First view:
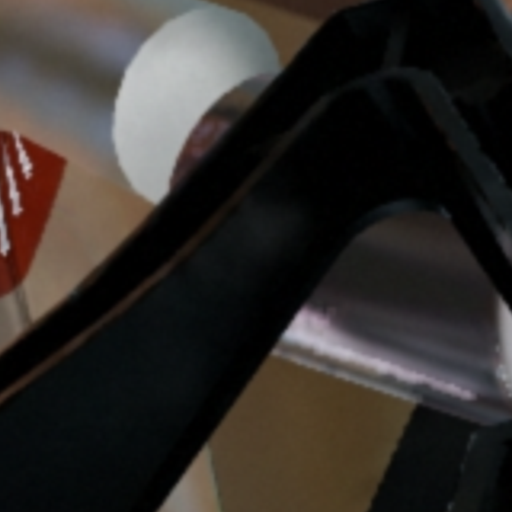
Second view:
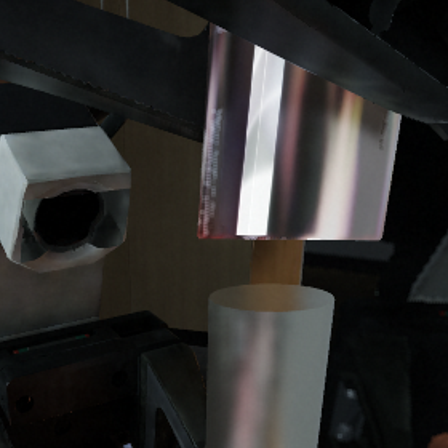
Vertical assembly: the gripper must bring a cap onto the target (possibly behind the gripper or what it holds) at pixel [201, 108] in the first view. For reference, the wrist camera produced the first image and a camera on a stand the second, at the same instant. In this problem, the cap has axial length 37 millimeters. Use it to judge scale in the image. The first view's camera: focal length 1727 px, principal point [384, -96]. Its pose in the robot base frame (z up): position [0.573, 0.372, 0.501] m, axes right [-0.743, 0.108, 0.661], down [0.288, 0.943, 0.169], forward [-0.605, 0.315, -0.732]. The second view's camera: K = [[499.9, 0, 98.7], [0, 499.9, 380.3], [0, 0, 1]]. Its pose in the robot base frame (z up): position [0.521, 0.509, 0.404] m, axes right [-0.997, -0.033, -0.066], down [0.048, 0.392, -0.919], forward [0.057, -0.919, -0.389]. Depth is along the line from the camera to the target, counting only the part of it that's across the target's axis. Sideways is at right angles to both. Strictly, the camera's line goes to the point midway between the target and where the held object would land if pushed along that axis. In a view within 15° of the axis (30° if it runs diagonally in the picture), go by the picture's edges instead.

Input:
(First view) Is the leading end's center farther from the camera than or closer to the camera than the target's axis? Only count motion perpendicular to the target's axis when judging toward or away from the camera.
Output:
farther
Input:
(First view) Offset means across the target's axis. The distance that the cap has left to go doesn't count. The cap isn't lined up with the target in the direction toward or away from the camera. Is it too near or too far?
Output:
Too far
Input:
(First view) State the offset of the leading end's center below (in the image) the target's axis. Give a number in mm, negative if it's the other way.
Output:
5
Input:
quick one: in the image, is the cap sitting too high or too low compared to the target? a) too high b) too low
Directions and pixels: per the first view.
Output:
b
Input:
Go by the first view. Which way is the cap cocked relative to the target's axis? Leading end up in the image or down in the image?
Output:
down
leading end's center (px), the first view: [272, 205]
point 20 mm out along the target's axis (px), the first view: [350, 173]
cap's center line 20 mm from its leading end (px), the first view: [443, 246]
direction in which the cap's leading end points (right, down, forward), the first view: [-0.69, -0.03, 0.72]
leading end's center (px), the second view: [284, 239]
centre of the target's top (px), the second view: [269, 295]
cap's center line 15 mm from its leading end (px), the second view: [297, 114]
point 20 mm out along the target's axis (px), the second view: [278, 151]
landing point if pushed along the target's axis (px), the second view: [279, 306]
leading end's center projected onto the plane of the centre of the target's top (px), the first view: [208, 174]
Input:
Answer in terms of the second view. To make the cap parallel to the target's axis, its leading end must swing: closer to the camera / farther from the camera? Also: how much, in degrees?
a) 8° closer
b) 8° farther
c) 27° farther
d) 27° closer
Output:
b
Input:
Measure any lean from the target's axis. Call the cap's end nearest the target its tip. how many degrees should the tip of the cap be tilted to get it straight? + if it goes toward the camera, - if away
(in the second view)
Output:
-8°
